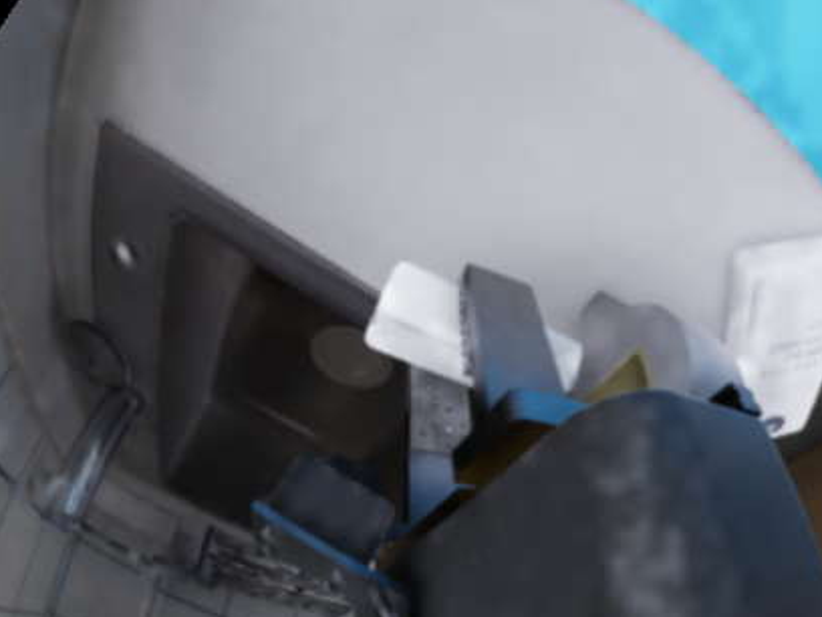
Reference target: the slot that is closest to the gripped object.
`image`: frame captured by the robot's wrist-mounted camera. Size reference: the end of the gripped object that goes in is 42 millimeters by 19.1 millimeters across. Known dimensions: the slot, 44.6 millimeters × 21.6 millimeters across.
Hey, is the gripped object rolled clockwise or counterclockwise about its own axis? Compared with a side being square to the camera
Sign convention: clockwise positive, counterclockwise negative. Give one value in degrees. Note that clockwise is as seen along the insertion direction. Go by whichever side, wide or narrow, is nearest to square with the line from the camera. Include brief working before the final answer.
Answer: Across its leading end, its midline runs from (547, 400) to (556, 359)
Square to the camera, that would run from (543, 399) to (560, 358)
So it's rolled about 22° counterclockwise
Final answer: -22

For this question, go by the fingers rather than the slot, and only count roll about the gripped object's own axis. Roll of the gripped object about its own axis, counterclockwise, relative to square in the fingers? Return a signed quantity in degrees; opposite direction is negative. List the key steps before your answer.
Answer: Across its leading end, its midline runs from (547, 400) to (556, 359)
Square in the fingers, that would run from (552, 396) to (551, 363)
So it's rolled about 26° clockwise
Final answer: -26

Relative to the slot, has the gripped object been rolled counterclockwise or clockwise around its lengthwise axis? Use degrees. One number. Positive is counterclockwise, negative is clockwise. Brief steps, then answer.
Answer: Across its leading end, its midline runs from (547, 400) to (556, 359)
Matched to the slot, that would run from (552, 396) to (551, 363)
So it's rolled about 26° clockwise
Final answer: -26
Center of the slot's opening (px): (607, 402)
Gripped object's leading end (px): (552, 379)
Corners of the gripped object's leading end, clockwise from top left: (532, 369), (586, 345), (577, 391), (522, 406)
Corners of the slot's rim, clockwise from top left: (573, 410), (638, 348), (649, 391), (576, 451)
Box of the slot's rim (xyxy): [573, 348, 649, 451]
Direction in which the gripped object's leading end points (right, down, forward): [0.87, 0.38, 0.32]
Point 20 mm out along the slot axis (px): (566, 385)
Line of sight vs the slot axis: 56 degrees
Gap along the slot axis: 25.7 mm
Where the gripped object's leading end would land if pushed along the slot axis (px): (604, 400)
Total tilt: 1 degree
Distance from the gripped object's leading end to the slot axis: 2.3 mm
